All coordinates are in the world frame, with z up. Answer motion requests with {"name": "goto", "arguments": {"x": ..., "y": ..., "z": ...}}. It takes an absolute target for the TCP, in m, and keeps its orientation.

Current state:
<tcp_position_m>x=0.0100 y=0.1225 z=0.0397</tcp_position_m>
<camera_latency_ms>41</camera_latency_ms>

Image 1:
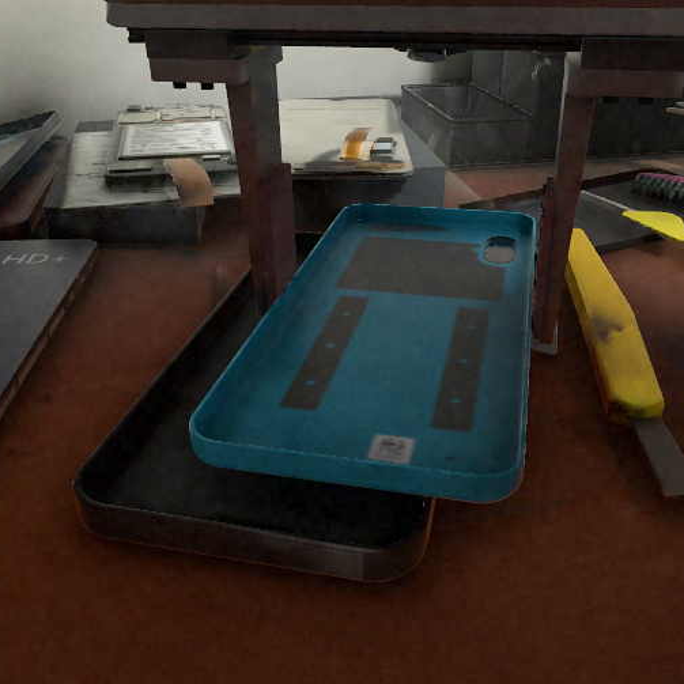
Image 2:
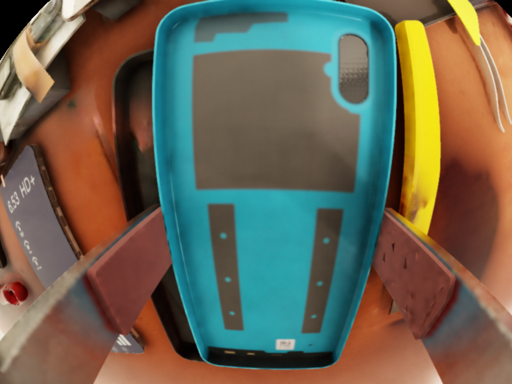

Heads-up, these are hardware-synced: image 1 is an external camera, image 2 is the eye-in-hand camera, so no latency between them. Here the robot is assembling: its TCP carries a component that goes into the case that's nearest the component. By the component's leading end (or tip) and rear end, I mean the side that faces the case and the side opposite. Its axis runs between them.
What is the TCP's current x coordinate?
0.0100
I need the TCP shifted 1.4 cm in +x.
{"name": "goto", "arguments": {"x": 0.0240, "y": 0.1225, "z": 0.0397}}
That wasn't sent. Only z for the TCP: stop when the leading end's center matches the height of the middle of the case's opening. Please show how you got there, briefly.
Now at x=0.0100 y=0.1225 z=0.0397
Move by x=0.0000 y=0.0000 z=-0.0026
x: 0.0100 + 0.0000 = 0.0100
y: 0.1225 + 0.0000 = 0.1225
z: 0.0397 - 0.0026 = 0.0371
So: {"name": "goto", "arguments": {"x": 0.0100, "y": 0.1225, "z": 0.0371}}
